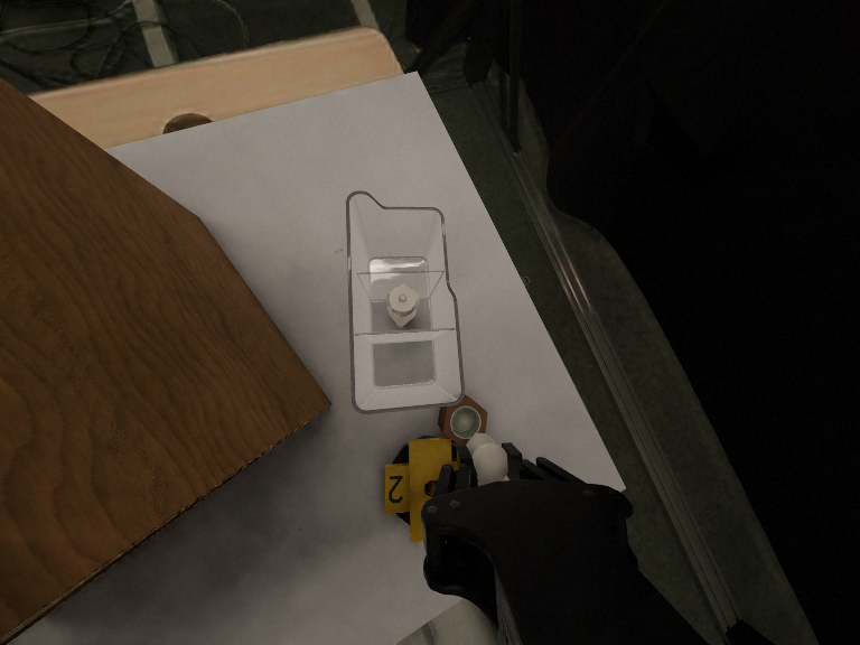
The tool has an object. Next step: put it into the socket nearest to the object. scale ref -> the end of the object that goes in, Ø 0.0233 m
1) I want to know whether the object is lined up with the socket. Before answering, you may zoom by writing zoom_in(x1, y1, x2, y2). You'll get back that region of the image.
zoom_in(420, 380, 540, 500)
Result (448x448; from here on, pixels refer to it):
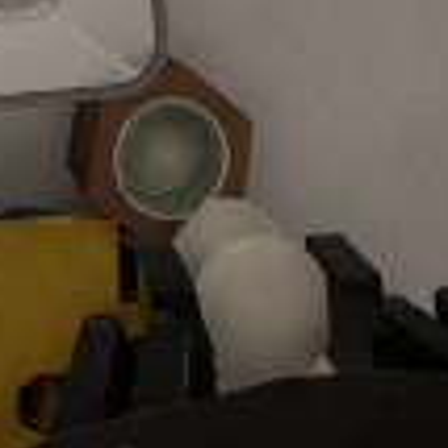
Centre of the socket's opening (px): (171, 158)
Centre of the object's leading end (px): (227, 258)
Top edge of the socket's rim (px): (170, 102)
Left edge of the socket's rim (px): (118, 160)
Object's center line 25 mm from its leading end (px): (261, 308)
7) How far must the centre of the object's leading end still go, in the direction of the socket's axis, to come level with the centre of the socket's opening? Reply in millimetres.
Unclear at this size: about 1 to 25 mm. A closer look would help.
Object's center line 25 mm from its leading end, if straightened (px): (273, 308)
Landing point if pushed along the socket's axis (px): (202, 230)
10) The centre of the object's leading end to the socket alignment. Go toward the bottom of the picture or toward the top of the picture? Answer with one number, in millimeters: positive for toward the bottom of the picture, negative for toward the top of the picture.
-16
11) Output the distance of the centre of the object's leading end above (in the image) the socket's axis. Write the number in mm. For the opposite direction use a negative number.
-16
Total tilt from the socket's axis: 5°
